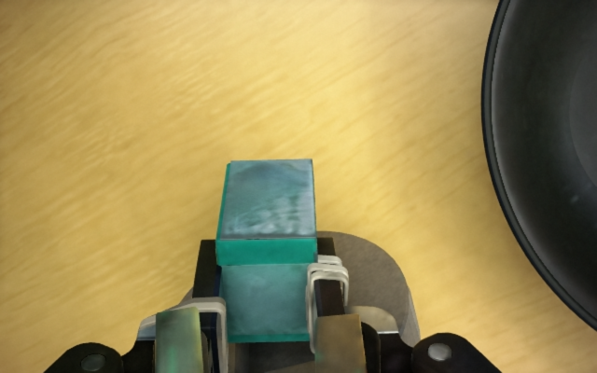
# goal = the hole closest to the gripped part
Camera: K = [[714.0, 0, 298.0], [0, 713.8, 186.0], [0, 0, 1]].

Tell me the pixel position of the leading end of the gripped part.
[274, 297]
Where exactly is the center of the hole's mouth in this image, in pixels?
[281, 314]
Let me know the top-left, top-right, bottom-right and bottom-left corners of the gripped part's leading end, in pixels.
[235, 257], [315, 255], [318, 343], [226, 345]
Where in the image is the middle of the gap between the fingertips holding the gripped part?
[269, 266]
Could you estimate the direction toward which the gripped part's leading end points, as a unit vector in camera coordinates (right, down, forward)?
[0.03, 0.84, 0.54]
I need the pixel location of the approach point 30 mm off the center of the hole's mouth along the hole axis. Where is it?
[250, 243]
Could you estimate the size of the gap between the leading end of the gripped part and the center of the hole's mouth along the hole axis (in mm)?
7.7
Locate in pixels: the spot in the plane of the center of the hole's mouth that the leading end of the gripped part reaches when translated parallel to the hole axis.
[281, 314]
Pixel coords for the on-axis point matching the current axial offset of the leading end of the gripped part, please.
[273, 297]
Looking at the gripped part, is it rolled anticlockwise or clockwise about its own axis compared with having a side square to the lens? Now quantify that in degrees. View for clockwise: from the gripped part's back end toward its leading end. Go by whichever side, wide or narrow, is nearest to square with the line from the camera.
3.5 degrees clockwise
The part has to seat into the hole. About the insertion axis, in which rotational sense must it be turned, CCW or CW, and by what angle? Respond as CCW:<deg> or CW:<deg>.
CCW:2.3
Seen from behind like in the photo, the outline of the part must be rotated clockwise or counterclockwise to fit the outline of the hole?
counterclockwise
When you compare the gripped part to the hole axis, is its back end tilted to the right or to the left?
right
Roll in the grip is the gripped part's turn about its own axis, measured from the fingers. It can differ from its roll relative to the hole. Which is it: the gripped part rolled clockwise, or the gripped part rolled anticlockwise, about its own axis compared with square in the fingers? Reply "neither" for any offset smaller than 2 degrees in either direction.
neither
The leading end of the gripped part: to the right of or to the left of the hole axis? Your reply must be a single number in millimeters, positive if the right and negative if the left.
0.2
